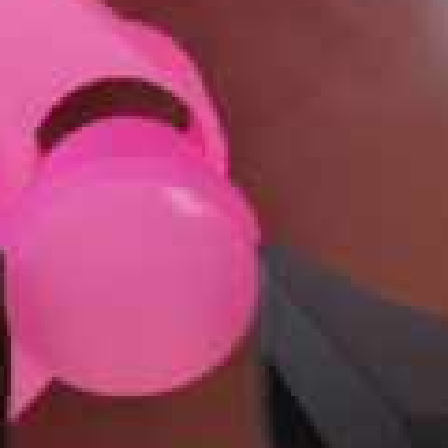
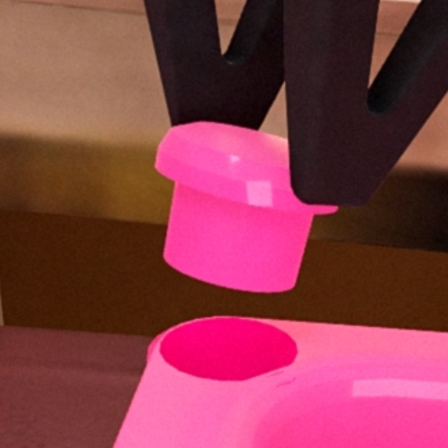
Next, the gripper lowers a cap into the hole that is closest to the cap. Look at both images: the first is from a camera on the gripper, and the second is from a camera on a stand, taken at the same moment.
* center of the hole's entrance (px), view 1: [119, 167]
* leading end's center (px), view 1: [125, 200]
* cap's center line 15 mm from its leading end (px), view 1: [129, 266]
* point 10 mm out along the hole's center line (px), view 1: [122, 189]
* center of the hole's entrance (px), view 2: [229, 348]
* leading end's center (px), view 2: [230, 268]
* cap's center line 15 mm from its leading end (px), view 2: [249, 179]
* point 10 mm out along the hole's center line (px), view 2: [230, 295]
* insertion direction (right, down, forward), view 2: [-0.08, 0.88, 0.46]
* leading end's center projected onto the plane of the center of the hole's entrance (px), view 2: [228, 348]
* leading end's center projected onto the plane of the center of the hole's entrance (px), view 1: [120, 166]
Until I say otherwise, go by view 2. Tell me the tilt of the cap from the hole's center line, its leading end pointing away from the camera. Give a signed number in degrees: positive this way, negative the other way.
-7
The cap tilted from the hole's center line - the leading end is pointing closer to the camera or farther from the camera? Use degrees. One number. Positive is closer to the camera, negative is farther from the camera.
7
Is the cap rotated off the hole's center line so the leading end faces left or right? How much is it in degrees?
10° left
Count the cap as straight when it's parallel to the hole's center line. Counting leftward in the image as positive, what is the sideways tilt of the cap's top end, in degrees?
-10°
